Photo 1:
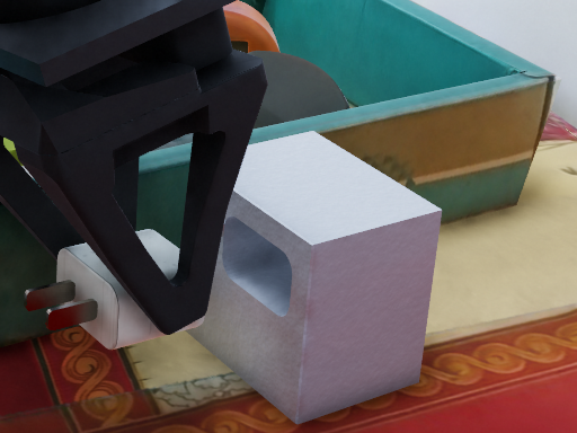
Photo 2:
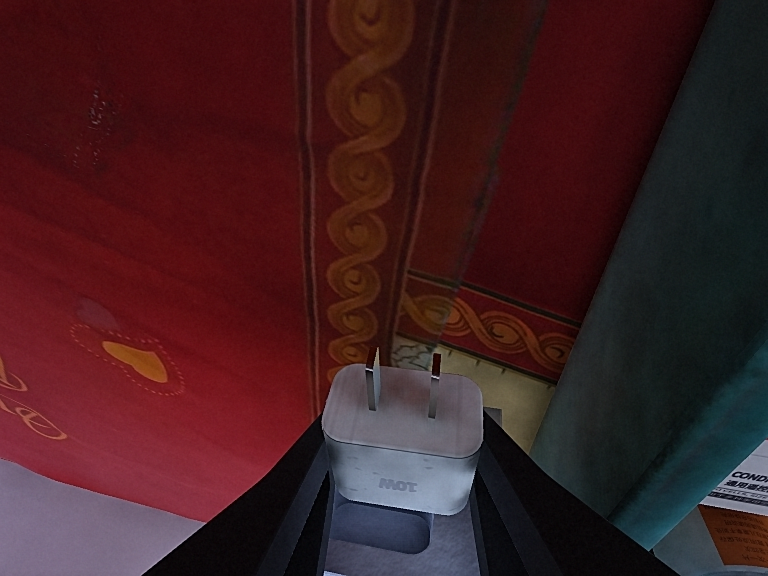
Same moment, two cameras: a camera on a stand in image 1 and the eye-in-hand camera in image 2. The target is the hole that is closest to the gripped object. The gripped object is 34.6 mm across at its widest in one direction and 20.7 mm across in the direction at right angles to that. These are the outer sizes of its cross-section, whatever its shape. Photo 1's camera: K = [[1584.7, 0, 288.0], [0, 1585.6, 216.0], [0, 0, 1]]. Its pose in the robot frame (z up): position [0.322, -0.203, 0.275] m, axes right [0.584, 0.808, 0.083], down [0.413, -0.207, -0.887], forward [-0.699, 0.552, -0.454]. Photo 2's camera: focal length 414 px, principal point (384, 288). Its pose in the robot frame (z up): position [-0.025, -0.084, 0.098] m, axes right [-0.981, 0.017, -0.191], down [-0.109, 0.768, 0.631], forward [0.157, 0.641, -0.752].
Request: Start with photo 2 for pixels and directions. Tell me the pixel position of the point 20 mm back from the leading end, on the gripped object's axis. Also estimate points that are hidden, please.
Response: (403, 429)
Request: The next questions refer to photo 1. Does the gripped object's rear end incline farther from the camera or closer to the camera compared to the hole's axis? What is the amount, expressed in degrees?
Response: 1 degree closer
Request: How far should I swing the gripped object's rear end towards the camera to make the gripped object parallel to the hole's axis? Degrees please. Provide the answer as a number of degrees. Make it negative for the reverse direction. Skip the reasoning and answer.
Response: -1
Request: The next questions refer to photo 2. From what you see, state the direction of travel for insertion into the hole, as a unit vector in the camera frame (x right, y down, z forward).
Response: [0.02, 0.77, 0.64]
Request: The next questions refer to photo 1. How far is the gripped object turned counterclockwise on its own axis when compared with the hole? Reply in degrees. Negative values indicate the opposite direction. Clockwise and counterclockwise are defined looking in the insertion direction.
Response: 1
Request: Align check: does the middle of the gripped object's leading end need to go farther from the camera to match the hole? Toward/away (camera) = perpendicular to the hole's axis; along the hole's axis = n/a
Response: No
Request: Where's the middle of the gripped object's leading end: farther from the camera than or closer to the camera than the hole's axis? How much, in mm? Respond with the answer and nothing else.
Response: 7.5 mm farther
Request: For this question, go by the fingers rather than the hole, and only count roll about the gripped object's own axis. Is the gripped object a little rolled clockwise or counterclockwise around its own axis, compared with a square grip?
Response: Clockwise
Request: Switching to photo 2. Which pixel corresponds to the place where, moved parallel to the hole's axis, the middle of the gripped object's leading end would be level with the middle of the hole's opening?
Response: (402, 506)
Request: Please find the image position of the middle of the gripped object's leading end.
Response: (402, 469)
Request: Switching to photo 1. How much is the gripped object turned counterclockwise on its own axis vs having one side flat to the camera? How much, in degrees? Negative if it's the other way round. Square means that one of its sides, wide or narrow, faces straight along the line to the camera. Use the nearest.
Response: -32
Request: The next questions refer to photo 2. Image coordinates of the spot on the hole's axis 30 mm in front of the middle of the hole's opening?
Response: (371, 457)
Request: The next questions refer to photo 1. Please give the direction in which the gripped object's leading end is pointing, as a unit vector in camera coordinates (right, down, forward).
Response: [0.80, -0.19, 0.57]
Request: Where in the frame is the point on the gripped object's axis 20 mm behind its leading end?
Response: (117, 290)
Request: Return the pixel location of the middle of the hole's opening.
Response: (256, 265)
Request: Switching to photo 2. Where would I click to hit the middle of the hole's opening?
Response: (375, 507)
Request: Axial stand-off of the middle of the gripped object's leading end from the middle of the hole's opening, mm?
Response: 23.4 mm
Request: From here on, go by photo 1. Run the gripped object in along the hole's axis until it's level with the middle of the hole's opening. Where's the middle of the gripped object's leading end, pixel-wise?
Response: (240, 258)
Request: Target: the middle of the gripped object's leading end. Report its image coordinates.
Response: (175, 276)
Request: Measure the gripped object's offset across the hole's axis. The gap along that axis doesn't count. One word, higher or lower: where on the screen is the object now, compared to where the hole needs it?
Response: higher
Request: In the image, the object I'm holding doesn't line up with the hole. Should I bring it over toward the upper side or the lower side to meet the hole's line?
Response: lower
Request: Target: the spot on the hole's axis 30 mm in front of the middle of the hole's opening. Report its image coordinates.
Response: (171, 288)
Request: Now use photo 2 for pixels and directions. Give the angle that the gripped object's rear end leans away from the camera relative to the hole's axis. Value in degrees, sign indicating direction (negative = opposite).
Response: -1
